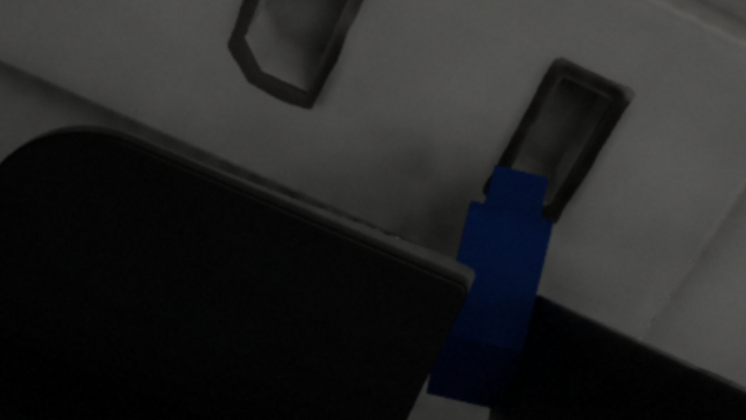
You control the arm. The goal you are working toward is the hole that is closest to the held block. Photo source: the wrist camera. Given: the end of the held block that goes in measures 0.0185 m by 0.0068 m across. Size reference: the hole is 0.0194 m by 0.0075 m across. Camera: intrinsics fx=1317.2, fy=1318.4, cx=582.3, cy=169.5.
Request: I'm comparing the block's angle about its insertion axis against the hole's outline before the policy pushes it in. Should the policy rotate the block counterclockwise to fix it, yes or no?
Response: No.
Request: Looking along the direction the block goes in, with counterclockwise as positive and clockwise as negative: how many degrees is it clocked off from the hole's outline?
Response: 14°
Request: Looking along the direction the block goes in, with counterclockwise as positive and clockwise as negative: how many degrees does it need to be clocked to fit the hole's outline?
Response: -14°
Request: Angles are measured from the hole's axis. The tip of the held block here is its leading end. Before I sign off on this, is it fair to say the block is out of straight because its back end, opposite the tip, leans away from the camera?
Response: Yes
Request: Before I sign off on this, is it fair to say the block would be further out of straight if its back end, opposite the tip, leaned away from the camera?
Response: Yes
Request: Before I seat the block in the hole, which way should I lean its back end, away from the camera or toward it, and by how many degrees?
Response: Toward the camera, by 4 degrees.
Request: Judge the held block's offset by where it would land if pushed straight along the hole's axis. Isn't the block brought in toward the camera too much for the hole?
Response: No
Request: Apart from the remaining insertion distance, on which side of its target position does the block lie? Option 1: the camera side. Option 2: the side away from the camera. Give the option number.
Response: 2
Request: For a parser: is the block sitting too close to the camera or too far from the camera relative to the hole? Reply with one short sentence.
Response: It is too far from the camera.
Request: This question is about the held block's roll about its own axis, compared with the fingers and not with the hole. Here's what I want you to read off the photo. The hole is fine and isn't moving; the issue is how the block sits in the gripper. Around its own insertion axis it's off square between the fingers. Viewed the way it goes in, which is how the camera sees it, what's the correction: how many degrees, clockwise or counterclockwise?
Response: 13 degrees clockwise
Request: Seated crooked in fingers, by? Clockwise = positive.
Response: -13°
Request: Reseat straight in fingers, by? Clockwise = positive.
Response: +13°
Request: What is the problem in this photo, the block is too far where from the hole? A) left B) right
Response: A
